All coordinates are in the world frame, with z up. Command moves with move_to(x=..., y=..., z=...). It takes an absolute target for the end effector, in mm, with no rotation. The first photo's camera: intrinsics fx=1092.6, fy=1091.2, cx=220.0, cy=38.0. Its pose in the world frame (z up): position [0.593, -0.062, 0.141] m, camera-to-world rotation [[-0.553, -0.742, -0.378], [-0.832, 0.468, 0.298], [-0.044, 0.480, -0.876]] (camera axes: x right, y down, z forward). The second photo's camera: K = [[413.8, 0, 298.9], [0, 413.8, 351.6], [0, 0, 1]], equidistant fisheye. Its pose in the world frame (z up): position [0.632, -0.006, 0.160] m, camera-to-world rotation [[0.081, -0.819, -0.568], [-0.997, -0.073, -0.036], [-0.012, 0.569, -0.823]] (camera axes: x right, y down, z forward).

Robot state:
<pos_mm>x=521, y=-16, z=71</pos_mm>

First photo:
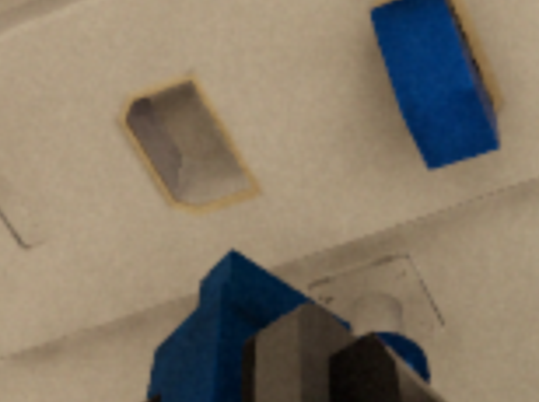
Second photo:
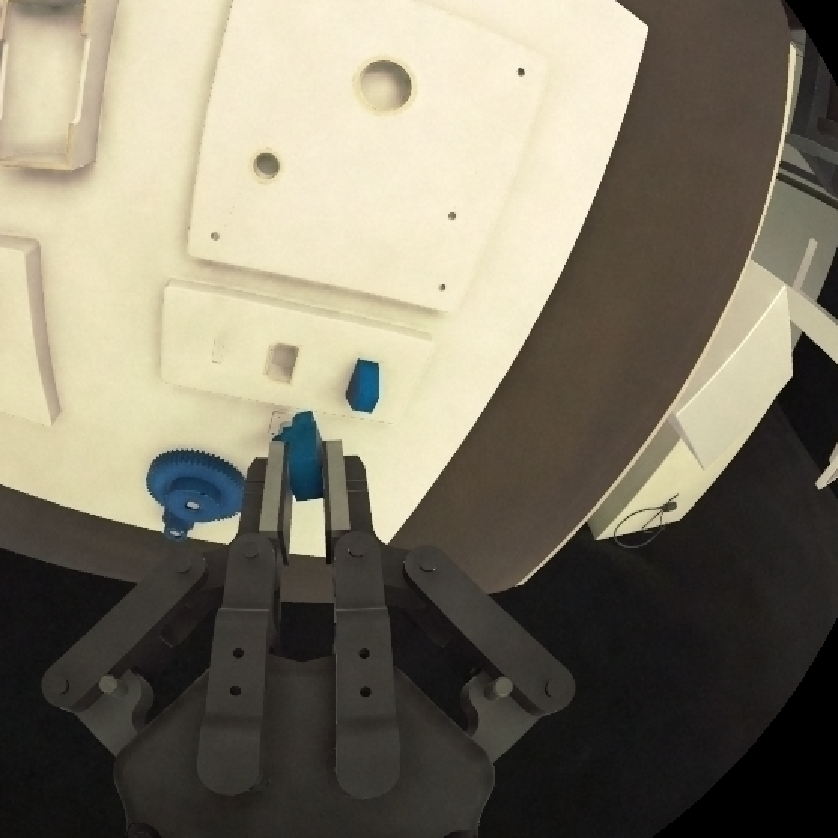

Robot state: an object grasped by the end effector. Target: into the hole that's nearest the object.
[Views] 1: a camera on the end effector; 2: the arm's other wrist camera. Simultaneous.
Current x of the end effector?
521 mm
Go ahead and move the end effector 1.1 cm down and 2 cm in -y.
move_to(x=521, y=-36, z=60)
